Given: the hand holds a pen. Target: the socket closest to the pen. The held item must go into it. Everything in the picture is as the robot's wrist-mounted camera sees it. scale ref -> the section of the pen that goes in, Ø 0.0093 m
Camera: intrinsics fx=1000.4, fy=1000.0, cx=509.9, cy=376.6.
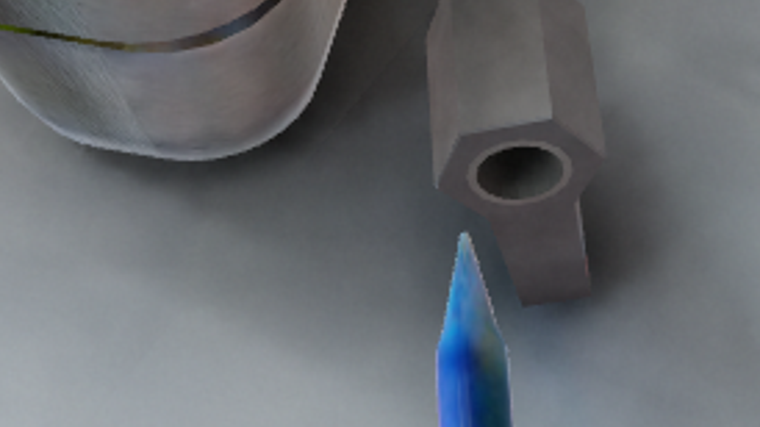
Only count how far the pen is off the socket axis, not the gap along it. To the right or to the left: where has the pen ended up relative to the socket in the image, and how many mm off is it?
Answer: To the left, 8.9 mm
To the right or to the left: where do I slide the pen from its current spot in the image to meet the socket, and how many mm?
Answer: To the right, 8.9 mm
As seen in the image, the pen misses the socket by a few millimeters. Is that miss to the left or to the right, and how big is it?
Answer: To the left, 8.9 mm
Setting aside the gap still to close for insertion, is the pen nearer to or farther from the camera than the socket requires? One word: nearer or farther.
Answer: nearer
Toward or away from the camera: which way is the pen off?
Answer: Toward the camera
